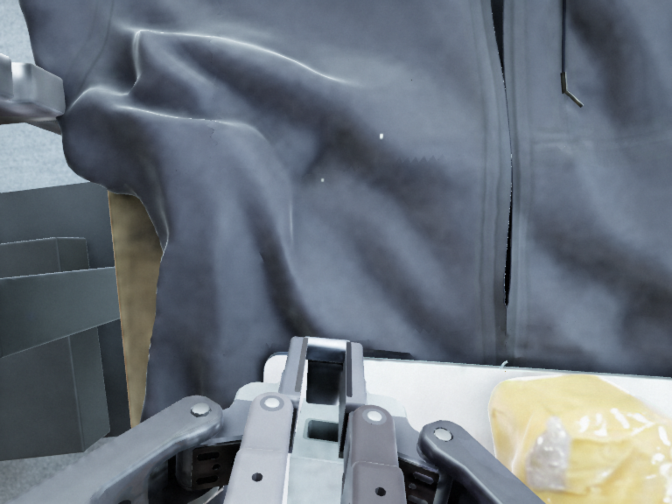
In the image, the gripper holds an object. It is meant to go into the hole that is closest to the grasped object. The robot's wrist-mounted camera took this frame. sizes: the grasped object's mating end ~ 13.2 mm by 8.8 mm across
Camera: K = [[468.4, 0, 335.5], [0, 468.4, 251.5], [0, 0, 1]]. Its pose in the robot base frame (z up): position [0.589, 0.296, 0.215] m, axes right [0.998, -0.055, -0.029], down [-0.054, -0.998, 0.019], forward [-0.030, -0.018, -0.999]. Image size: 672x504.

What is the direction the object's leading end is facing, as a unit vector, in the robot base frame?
[-0.14, -0.94, -0.32]
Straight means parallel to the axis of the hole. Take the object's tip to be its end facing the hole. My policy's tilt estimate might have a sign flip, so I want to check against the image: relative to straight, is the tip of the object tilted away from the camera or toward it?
The tip is tilted toward the camera.
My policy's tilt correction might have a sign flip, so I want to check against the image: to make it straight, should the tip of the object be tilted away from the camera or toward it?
The tip should be tilted away from the camera.
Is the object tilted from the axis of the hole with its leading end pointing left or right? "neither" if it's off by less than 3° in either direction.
neither
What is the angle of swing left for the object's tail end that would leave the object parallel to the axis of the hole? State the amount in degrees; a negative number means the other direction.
-1
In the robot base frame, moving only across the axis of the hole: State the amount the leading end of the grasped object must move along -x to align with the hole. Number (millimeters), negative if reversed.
-2
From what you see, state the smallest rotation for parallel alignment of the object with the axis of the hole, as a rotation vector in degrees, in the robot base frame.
[2, 0, -1]
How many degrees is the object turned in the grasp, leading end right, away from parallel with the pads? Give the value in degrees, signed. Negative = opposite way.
3
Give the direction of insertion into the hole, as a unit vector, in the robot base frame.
[-0.15, -0.92, -0.36]
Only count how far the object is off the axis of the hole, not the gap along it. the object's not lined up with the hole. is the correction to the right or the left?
to the right
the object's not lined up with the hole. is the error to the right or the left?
to the left
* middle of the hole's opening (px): (325, 430)
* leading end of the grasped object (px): (322, 399)
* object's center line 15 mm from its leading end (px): (325, 366)
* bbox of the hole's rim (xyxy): [305, 419, 344, 442]
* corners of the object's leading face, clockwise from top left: (306, 391), (340, 393), (339, 407), (304, 405)
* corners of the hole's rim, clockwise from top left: (309, 419), (344, 424), (342, 442), (305, 437)
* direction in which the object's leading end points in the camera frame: [-0.08, 0.94, 0.34]
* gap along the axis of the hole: 15 mm
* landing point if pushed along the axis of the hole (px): (319, 430)
